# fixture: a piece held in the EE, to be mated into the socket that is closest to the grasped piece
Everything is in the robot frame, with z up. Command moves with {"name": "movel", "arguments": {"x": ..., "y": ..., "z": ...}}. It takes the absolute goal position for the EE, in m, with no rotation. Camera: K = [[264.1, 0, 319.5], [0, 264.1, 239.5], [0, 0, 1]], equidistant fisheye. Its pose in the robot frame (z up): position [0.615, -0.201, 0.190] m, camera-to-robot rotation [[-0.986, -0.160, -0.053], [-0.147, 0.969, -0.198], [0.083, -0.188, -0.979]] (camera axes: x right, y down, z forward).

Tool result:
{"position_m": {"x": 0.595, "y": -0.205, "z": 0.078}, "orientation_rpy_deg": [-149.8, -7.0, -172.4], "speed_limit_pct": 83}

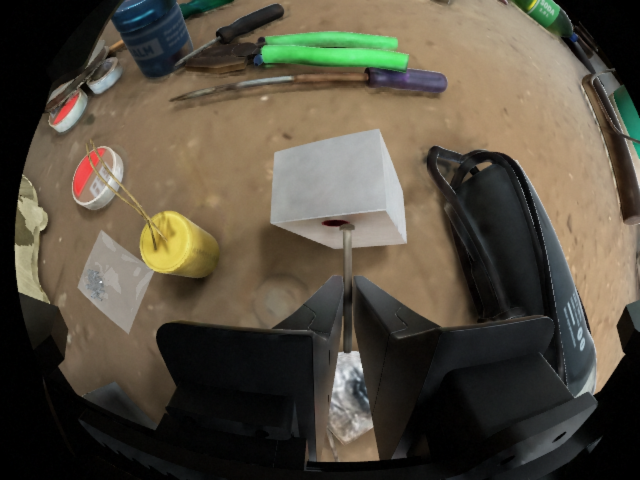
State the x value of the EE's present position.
0.595 m
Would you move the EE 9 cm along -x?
{"name": "movel", "arguments": {"x": 0.505, "y": -0.205, "z": 0.078}}
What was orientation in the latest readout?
[-149.8, -7.0, -172.4]
